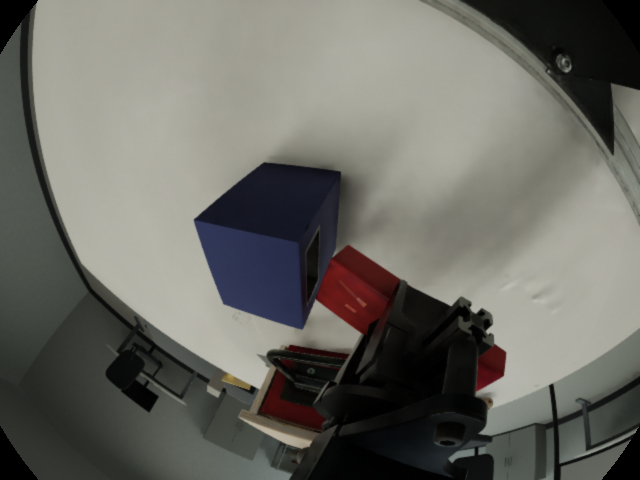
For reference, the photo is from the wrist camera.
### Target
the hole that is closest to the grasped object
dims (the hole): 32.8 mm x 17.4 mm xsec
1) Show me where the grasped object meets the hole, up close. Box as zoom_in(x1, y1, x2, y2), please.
zoom_in(280, 200, 410, 330)
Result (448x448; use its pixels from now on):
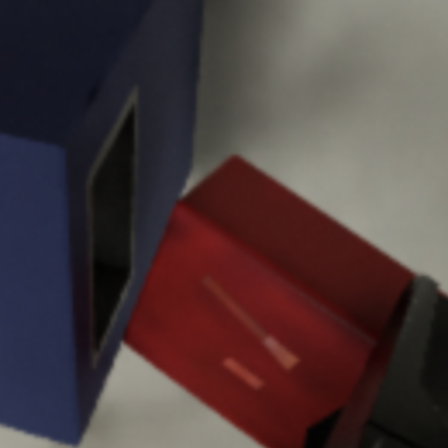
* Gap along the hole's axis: 7.7 mm
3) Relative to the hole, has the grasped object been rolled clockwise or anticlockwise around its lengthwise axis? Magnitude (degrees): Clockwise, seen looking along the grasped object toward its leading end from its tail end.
5 degrees clockwise
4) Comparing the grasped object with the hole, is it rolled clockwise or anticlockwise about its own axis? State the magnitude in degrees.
5 degrees clockwise
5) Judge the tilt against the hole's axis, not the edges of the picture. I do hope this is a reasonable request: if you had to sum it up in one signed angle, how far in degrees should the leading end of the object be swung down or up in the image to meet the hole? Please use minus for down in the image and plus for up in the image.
-23°
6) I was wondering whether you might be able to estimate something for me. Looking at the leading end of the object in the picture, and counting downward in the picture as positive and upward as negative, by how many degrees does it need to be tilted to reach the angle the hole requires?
+23°
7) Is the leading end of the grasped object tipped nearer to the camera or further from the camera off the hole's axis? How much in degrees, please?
4 degrees further
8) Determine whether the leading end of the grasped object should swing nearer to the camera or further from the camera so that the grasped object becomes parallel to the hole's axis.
Nearer
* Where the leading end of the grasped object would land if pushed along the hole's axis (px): (118, 235)
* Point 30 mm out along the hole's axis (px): (334, 283)
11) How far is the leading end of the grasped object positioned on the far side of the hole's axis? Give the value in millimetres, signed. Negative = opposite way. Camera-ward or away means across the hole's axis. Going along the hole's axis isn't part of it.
2.6
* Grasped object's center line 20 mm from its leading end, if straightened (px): (317, 280)
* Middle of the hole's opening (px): (113, 235)
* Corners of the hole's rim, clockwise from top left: (135, 99), (131, 272), (94, 358), (90, 184)
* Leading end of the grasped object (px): (172, 248)
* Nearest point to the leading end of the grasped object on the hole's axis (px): (169, 247)
